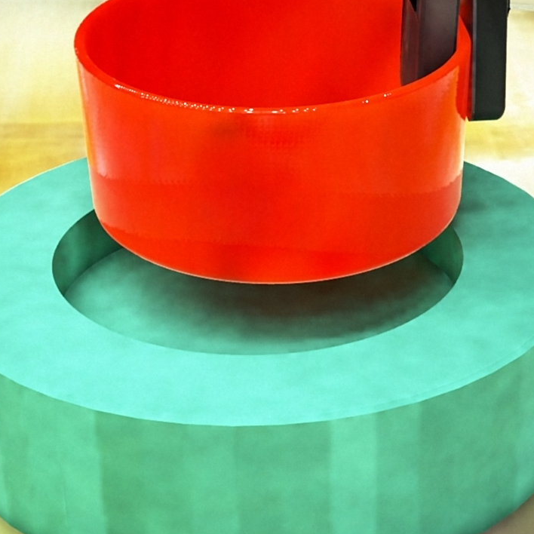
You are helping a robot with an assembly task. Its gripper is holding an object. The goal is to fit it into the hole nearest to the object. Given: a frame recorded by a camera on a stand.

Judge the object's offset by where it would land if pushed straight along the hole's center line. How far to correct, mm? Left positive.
4.0 mm
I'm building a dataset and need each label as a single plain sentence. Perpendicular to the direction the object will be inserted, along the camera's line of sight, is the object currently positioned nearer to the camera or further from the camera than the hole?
It is positioned further from the camera.
